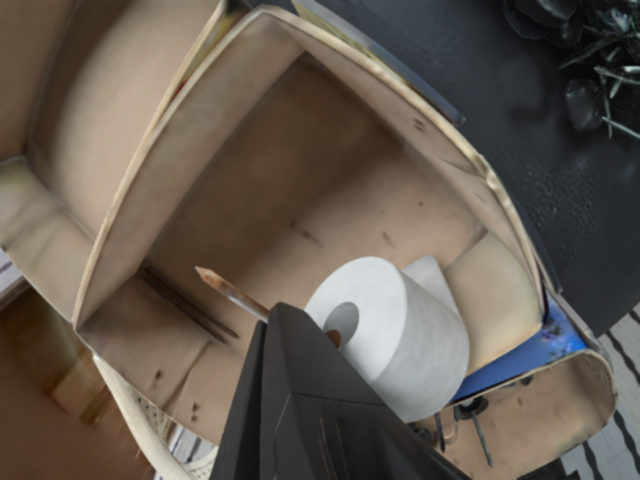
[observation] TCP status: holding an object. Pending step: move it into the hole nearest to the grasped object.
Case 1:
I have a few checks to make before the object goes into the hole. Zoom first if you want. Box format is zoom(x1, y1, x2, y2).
zoom(130, 220, 390, 480)
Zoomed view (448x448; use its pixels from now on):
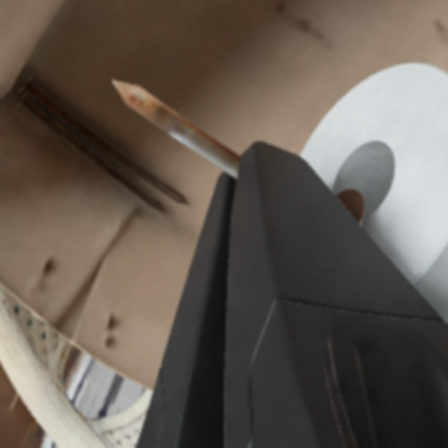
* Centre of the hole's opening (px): [361, 181]
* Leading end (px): [339, 230]
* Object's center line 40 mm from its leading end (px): [140, 100]
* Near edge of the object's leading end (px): [358, 240]
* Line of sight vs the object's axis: 63 degrees
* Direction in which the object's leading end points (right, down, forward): [0.77, 0.59, 0.24]
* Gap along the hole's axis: 0.0029 m
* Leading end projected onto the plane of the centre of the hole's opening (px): [352, 235]
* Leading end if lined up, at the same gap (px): [349, 175]
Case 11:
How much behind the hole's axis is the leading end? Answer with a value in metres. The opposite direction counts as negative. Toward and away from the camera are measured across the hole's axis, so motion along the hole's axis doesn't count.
-0.0045
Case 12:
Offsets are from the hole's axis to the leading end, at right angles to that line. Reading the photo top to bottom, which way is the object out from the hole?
Toward the bottom
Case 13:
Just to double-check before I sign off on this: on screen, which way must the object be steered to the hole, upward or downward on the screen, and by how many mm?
Upward, 9.6 mm
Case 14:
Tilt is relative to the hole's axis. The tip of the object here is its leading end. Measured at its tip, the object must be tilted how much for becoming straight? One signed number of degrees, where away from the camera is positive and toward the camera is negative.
+10°
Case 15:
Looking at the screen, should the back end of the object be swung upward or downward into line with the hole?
downward
